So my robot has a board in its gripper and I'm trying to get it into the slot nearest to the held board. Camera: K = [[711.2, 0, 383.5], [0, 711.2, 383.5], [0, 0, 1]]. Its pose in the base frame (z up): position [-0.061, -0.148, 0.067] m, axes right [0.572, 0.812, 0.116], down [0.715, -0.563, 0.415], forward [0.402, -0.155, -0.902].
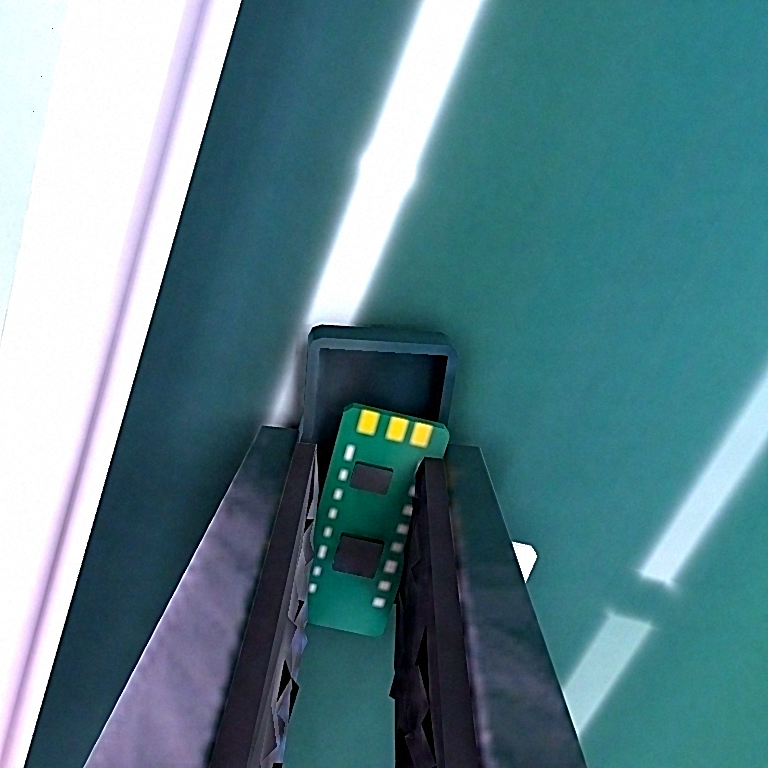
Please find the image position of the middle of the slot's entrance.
(369, 483)
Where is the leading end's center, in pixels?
(365, 524)
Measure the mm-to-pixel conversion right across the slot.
9.2
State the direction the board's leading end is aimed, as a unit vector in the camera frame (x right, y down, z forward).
[0.02, -0.42, 0.91]
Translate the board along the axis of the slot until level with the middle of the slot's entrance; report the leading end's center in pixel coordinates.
(364, 517)
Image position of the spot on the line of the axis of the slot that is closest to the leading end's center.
(370, 489)
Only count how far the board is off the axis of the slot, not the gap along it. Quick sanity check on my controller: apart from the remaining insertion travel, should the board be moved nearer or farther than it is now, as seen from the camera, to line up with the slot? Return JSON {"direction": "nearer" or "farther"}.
{"direction": "nearer"}
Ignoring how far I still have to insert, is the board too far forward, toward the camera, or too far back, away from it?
It's too far back.
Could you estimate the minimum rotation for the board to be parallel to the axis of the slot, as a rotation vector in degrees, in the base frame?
[-7, 4, 0]
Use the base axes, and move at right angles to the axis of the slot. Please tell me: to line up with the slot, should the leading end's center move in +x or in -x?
-x
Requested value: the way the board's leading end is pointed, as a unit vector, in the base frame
[0.07, 0.11, -0.99]
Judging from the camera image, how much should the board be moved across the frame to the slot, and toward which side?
1 mm toward the right
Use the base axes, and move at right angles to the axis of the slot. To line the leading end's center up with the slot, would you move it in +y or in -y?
+y
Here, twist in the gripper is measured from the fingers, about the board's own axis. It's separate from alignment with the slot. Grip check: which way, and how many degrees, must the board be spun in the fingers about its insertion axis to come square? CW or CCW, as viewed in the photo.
CCW 8.3°
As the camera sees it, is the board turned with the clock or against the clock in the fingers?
with
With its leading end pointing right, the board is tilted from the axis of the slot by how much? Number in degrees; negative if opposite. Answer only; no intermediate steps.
7.7
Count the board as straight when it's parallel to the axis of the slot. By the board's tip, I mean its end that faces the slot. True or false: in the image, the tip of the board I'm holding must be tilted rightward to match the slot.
False
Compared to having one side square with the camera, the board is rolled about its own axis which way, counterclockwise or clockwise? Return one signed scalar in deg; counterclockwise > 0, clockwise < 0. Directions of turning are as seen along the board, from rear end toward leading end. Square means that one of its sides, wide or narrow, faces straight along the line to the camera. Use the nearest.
-10.4
